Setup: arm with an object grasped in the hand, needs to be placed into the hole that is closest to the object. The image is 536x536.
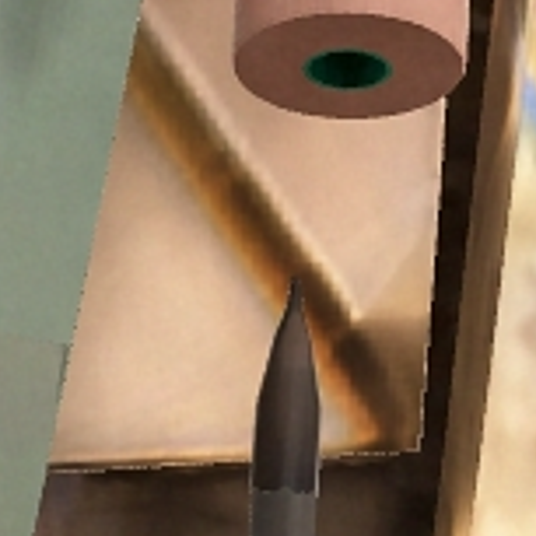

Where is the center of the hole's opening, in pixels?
(347, 70)
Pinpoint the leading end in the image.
(295, 277)
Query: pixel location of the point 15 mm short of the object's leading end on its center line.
(288, 407)
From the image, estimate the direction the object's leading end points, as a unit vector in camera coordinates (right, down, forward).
[0.06, -1.00, 0.04]
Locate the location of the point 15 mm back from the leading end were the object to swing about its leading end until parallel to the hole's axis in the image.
(288, 406)
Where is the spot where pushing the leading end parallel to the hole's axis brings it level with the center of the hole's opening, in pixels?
(307, 82)
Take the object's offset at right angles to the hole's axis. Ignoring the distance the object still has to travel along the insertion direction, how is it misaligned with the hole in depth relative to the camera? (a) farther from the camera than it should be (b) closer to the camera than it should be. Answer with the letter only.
a
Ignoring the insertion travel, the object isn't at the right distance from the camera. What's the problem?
It's too far from the camera.
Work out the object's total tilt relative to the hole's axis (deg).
3
